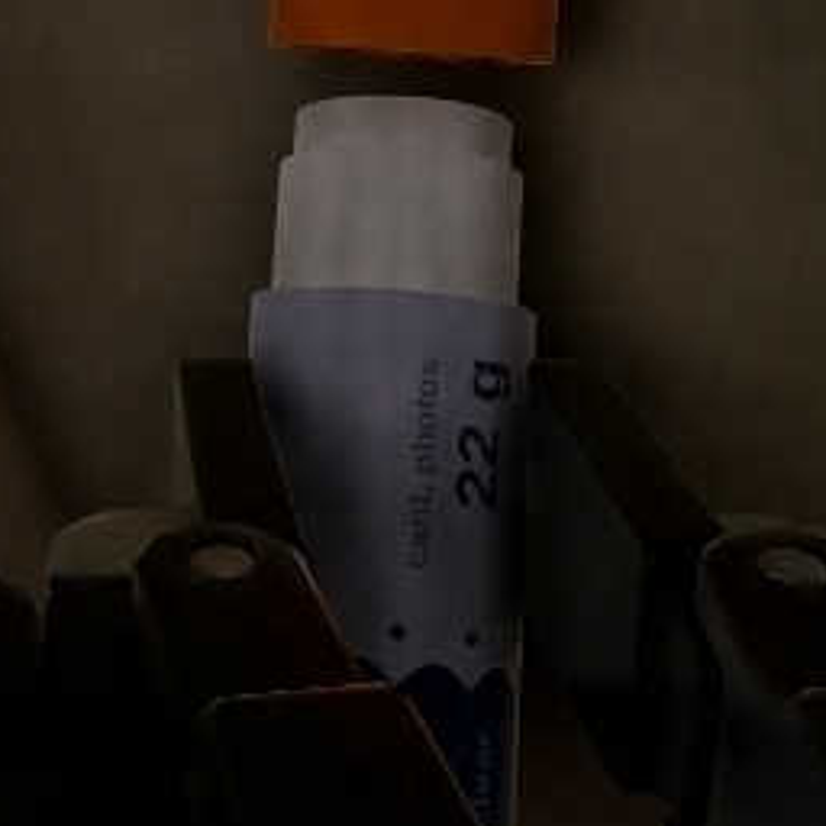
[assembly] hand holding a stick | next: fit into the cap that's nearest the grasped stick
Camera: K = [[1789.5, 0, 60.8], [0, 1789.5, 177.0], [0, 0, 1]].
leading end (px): (403, 122)
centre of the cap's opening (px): (408, 54)
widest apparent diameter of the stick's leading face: 215 px
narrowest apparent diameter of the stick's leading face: 49 px
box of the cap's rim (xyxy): [283, 45, 536, 63]
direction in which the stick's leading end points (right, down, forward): [0.09, -0.98, 0.19]
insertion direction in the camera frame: [0.07, -1.00, -0.06]
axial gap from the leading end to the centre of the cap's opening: 6.6 mm
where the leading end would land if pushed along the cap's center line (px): (408, 55)
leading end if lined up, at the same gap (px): (402, 122)

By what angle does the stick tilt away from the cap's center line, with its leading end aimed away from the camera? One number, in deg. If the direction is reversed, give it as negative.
+14

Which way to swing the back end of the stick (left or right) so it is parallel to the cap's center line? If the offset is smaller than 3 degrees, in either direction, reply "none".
none
